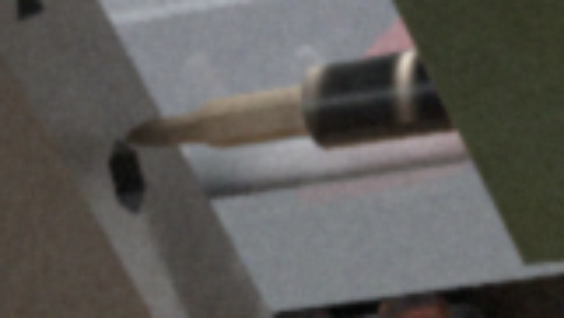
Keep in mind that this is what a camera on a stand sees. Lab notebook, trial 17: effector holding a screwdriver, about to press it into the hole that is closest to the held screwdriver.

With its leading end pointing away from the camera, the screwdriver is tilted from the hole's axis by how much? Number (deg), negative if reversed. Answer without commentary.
5.1
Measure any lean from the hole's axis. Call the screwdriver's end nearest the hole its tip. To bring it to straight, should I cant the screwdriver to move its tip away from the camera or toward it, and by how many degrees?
Tip toward the camera, 5.1°
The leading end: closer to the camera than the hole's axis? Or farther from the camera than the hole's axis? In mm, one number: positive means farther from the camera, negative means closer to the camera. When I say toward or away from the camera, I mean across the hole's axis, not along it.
1
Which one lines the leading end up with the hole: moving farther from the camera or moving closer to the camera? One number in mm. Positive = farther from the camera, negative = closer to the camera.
-1
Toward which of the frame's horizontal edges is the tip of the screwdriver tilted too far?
Toward the top edge
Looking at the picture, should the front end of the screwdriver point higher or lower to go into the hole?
lower
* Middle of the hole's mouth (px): [127, 176]
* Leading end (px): [127, 138]
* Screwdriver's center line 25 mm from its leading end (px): [392, 96]
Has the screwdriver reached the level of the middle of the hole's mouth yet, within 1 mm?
Yes
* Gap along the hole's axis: 0 mm
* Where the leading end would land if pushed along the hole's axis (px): [124, 138]
